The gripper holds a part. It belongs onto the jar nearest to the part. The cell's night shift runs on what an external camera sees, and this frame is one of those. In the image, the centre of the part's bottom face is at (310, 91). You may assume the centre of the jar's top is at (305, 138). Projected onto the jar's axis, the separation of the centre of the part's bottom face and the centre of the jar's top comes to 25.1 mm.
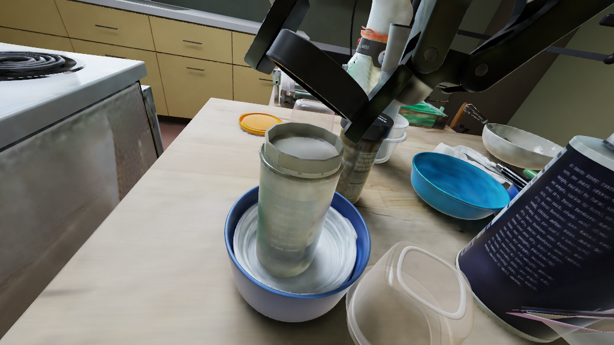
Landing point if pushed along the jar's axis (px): (302, 138)

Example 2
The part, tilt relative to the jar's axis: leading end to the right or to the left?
Left

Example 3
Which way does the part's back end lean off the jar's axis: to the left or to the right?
Right
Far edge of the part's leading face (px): (305, 90)

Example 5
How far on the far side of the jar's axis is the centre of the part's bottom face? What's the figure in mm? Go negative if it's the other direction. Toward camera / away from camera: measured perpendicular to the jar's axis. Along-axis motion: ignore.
-0.8

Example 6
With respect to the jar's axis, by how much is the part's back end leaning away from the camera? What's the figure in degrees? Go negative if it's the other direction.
18.6

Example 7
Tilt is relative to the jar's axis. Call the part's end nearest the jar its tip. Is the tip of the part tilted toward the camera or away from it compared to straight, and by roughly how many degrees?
Toward the camera, 18.6°
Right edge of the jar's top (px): (345, 146)
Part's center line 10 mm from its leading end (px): (323, 73)
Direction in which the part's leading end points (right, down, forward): [-0.60, 0.76, 0.24]
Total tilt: 31.6°
